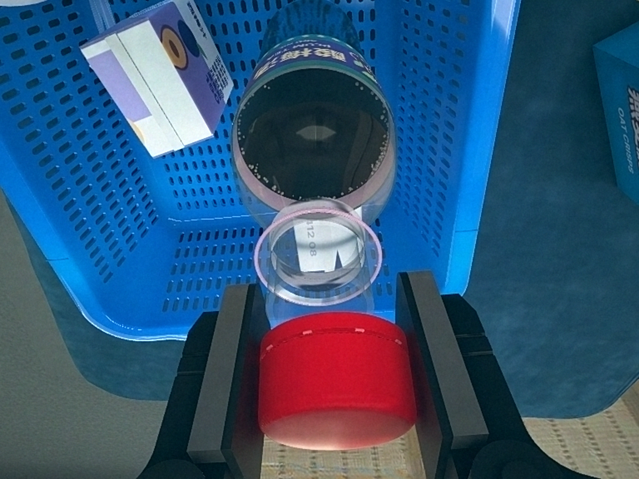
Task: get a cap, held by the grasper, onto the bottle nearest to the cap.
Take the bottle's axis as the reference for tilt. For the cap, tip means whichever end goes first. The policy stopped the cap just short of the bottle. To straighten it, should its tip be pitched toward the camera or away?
Its tip should be pitched away from the camera.
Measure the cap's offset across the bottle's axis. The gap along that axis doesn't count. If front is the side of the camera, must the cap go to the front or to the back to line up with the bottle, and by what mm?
To the front, 0.9 mm.
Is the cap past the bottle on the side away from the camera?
Yes
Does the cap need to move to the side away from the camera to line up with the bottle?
No
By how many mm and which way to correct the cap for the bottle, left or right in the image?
2.6 mm left
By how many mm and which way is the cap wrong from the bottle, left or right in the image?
2.6 mm right
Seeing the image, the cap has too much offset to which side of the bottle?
The right
